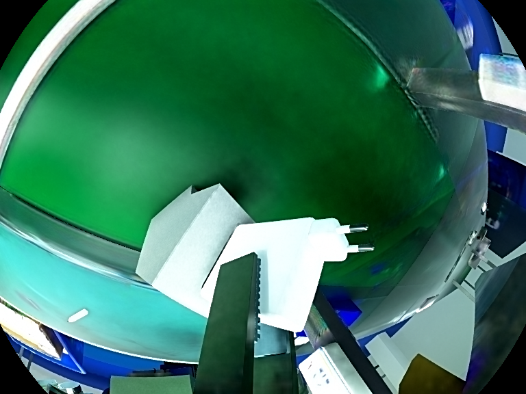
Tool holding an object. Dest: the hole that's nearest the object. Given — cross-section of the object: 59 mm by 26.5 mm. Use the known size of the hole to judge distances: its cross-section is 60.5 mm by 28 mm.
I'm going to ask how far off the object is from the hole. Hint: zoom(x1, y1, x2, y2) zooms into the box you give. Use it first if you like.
zoom(140, 120, 410, 390)
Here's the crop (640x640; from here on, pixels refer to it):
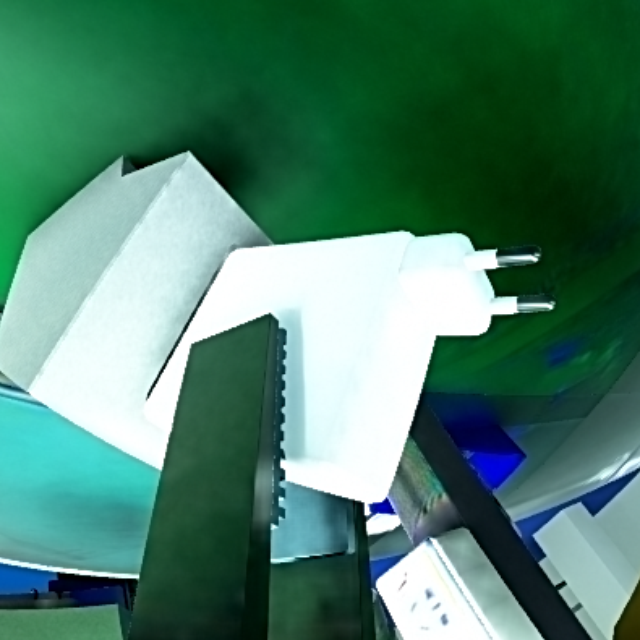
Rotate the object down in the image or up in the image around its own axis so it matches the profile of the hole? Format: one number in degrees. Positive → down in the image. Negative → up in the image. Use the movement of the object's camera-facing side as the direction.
0.9
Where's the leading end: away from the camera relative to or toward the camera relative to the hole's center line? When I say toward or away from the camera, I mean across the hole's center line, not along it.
toward
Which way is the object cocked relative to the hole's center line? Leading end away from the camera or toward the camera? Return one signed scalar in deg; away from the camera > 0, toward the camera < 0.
-1.4
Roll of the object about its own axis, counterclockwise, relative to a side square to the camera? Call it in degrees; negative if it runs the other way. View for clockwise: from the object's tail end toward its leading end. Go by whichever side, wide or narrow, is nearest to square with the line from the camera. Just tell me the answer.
-25.5
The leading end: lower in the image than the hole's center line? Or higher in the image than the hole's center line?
lower
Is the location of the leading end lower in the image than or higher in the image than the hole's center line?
lower
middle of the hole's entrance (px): [220, 340]
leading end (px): [214, 348]
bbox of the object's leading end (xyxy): [138, 249, 275, 448]
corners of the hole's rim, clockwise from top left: [233, 239], [282, 288], [208, 442], [142, 402]
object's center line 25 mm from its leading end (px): [275, 355]
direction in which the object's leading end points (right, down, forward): [-0.75, 0.16, 0.64]
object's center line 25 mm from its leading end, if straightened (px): [273, 356]
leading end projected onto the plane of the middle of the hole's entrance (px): [205, 346]
